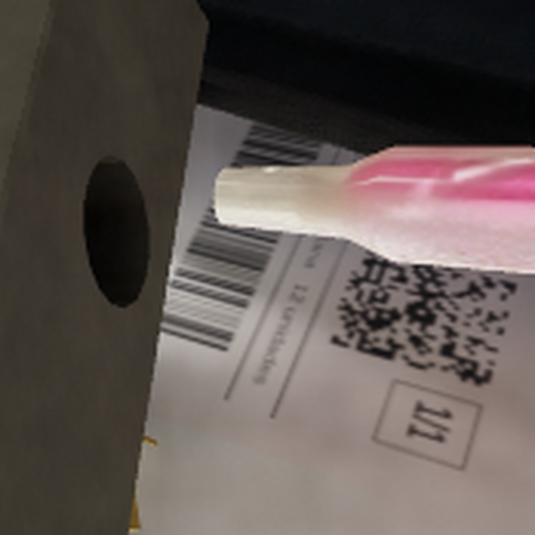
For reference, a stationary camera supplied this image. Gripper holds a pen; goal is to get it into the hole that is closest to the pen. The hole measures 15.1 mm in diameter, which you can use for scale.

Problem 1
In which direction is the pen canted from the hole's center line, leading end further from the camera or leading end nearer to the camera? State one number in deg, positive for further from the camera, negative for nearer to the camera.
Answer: +2
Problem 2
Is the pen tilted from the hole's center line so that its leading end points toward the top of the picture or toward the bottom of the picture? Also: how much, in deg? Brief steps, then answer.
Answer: Leading end at (225, 196)
20 mm back along its center line: (453, 206)
If it were straight, that would be at (454, 177)
The difference has a component of 29.1 px toward the bottom of the picture
At about 12.01 px/mm, that's 29.1 / 12.01 = 2.4 mm
Its tail end leans asin(2.4 / 20) = 7° that way, so its leading end points toward the top of the picture
Answer: Up, 7°
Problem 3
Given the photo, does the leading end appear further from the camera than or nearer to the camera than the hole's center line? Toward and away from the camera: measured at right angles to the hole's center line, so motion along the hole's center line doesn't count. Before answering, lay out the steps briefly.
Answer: Leading end at (225, 196), hole at (118, 231)
Gap along the axis ≈ 12.7 mm
Pushed straight in, it lands at (101, 206)
Its miss has a component of 13.8 px nearer to the camera
Scale that way ≈ 4.32 px/mm
Offset = 13.8 / 4.32 = 3.2 mm
Answer: Nearer
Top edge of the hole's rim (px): (110, 155)
